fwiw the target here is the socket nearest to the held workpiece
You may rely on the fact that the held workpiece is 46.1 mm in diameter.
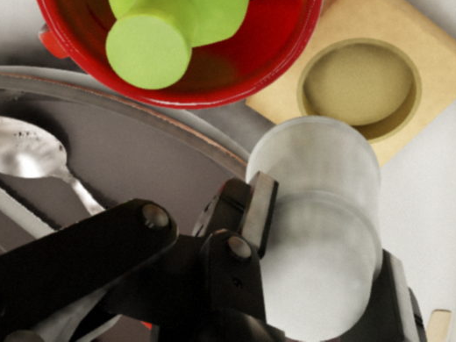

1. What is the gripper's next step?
Swing the held workpiece's back end 15° away from the viewer, pivoting on its leading end. Shift the held workpiece 20.2 mm to the right and 6.7 mm away from the viewer. Then slide it straight in.

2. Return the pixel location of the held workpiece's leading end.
(313, 178)

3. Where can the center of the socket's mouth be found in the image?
(358, 94)

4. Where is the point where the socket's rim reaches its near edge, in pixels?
(355, 43)

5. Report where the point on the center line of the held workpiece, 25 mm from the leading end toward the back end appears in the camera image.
(312, 211)

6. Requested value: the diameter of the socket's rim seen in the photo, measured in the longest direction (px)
115

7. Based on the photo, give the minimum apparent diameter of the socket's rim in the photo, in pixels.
97

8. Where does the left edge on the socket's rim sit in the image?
(302, 98)

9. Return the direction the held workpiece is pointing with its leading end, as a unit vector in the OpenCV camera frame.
[0.07, -0.26, 0.96]

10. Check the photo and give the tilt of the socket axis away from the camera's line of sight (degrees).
31

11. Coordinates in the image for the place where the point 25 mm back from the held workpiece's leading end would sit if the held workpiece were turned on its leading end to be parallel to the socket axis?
(313, 229)

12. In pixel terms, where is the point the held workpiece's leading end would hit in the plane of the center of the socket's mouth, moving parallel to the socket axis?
(311, 84)
